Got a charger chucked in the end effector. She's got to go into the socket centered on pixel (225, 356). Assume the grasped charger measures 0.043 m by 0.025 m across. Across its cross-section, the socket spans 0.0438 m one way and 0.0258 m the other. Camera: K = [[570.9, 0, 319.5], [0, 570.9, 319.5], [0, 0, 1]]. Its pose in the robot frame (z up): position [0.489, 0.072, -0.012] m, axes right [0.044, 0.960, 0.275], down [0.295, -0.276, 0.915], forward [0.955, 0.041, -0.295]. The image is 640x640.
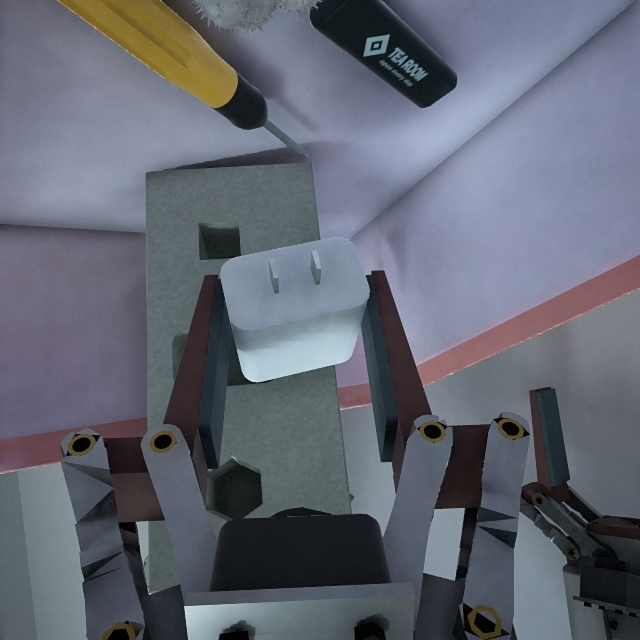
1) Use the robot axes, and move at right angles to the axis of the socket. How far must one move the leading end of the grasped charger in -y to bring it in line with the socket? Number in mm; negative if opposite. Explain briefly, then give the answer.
Move right ≈ -27.6 mm, along [0.10, 0.99, 0.08]
Move away from the camera ≈ 6.1 mm, along [0.01, 0.08, -1.00]
y: -27.6 × 0.99 + 6.1 × 0.08 = -26.8 mm
So: 26.8
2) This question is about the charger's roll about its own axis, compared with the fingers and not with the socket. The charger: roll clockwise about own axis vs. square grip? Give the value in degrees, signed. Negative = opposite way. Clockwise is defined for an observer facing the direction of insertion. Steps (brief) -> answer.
Across its leading end, its midline runs from (238, 355) to (347, 330)
Square in the fingers, that would run from (237, 344) to (349, 341)
So it's rolled about 12° counterclockwise
So: -12
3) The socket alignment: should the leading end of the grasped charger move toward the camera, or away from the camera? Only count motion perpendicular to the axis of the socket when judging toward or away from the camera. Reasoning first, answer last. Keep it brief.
Leading end at (293, 342), socket at (225, 356)
Gap along the axis ≈ 22.8 mm
Pushed straight in, it lands at (293, 358)
Its miss has a component of 14.0 px toward the camera
Scale that way ≈ 2.3 px/mm
Offset = 14.0 / 2.3 = 6.1 mm
So: Away
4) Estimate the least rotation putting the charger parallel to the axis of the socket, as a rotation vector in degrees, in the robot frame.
[1, 5, 1]
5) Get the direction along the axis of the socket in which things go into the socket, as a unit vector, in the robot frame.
[0.99, -0.10, 0.00]
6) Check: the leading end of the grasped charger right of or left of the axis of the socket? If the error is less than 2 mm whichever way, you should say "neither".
Right
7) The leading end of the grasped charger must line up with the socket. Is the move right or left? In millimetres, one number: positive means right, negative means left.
-27.6
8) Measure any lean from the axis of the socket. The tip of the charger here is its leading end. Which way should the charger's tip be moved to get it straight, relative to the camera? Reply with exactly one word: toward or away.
away
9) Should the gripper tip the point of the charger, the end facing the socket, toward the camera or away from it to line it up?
Away from it
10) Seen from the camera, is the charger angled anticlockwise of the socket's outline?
Yes
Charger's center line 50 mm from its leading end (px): (294, 282)
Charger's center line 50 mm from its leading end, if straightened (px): (295, 295)
